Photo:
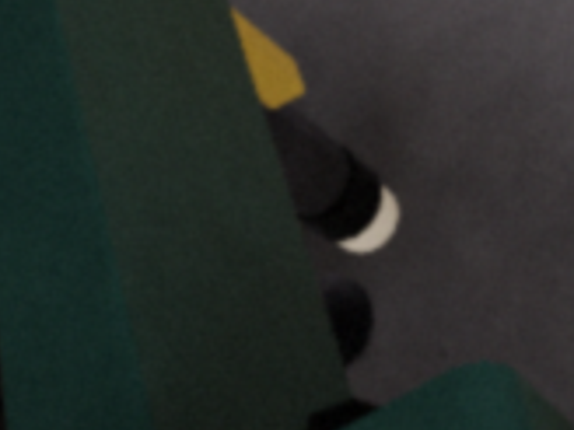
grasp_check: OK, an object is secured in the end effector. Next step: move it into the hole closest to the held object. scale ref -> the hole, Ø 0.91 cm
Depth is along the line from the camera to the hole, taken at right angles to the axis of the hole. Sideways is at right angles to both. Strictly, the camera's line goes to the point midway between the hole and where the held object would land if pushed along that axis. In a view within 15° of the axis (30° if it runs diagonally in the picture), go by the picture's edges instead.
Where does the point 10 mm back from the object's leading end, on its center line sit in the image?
(315, 179)
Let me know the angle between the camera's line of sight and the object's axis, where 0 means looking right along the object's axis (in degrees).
34 deg
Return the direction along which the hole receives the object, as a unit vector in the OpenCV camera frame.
[0.54, 0.43, 0.72]
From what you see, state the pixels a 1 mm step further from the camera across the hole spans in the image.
10.0
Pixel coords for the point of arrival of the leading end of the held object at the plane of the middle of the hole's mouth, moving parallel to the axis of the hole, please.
(373, 225)
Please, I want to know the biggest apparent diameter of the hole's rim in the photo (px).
105 px
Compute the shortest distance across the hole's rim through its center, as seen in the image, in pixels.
89 px
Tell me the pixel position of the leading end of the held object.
(369, 221)
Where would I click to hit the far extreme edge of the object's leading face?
(344, 204)
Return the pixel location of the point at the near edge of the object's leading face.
(394, 239)
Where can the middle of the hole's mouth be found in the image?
(325, 324)
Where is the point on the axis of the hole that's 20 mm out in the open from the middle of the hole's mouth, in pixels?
(212, 248)
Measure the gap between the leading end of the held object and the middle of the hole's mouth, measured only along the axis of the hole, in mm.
0.9 mm
